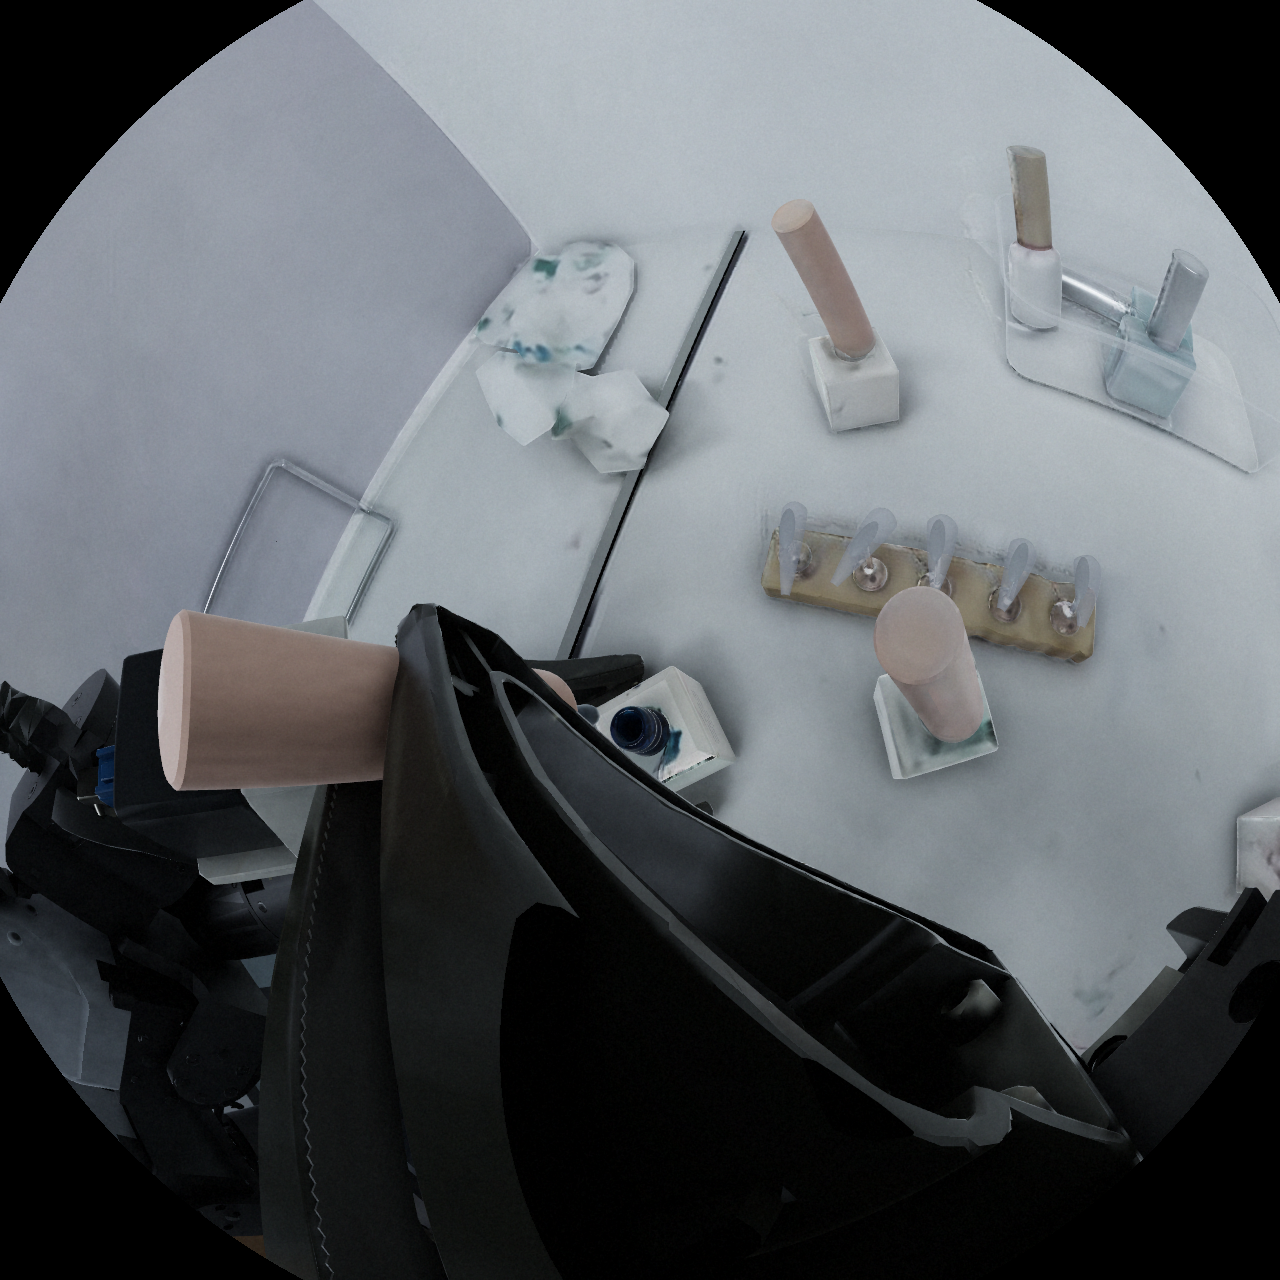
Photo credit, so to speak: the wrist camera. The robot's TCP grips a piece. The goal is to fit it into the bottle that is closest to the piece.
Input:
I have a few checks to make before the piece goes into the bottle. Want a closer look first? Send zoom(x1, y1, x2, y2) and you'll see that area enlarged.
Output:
zoom(560, 670, 700, 810)
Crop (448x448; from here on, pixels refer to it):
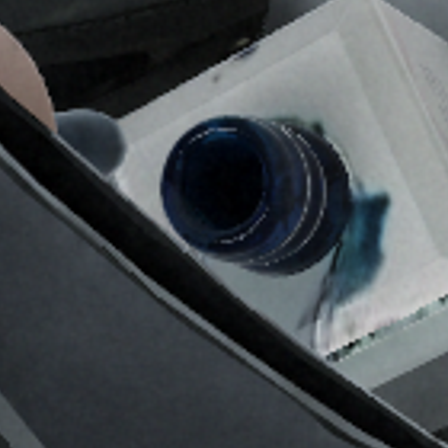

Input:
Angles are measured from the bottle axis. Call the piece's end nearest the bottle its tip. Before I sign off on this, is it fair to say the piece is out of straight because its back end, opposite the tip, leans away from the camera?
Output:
No

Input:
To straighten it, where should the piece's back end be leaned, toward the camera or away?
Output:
It should be leaned away from the camera.

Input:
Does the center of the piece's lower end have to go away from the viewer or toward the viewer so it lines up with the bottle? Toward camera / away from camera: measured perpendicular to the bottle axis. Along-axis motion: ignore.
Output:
away

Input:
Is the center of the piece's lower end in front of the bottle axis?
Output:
yes

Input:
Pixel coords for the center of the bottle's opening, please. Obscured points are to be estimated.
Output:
[218, 183]

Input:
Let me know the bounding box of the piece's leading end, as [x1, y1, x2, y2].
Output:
[72, 114, 133, 179]

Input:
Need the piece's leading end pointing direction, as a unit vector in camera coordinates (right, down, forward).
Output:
[0.28, 0.14, 0.95]

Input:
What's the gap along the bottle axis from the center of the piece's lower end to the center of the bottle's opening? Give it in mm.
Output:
24 mm

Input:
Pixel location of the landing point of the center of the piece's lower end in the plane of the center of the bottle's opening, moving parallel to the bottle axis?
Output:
[248, 187]
